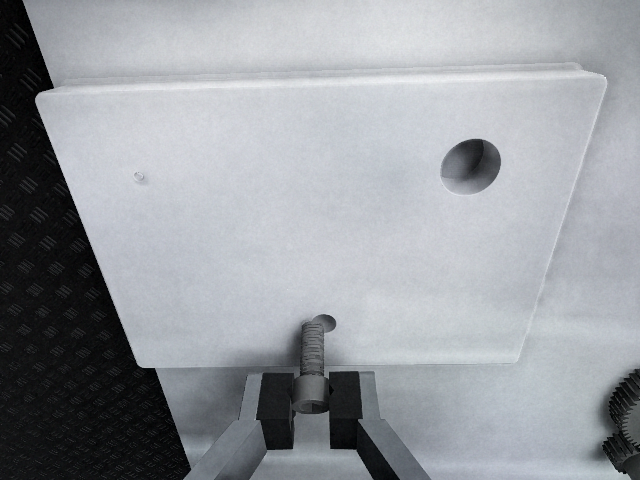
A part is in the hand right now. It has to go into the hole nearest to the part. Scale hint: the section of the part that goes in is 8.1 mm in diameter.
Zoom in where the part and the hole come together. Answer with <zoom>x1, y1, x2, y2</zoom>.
<zoom>250, 290, 390, 430</zoom>
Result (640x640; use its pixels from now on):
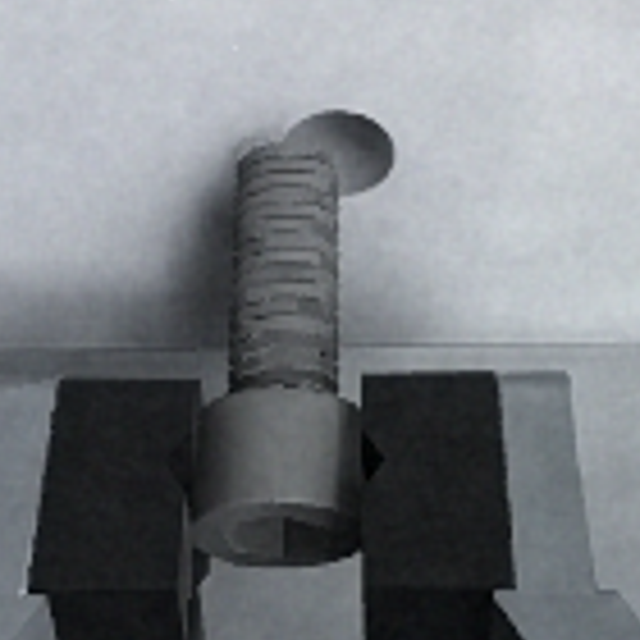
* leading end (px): (287, 169)
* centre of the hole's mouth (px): (337, 156)
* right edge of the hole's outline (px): (393, 157)
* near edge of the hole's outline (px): (338, 113)
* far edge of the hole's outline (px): (335, 197)
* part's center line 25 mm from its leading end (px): (280, 489)
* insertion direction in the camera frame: [0.01, -0.51, 0.86]
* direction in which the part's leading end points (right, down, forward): [0.01, -0.73, 0.68]
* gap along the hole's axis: 0.0019 m
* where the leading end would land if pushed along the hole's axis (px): (288, 152)
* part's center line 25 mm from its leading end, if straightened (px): (276, 432)
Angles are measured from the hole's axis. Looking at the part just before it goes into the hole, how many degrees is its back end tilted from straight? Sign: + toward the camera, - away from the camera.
-17°
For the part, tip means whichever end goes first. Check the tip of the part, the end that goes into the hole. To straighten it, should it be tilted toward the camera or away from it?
Away from it
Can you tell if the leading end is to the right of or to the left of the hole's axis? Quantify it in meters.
left, 0.0039 m
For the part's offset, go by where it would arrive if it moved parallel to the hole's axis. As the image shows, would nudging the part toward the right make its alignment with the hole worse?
No
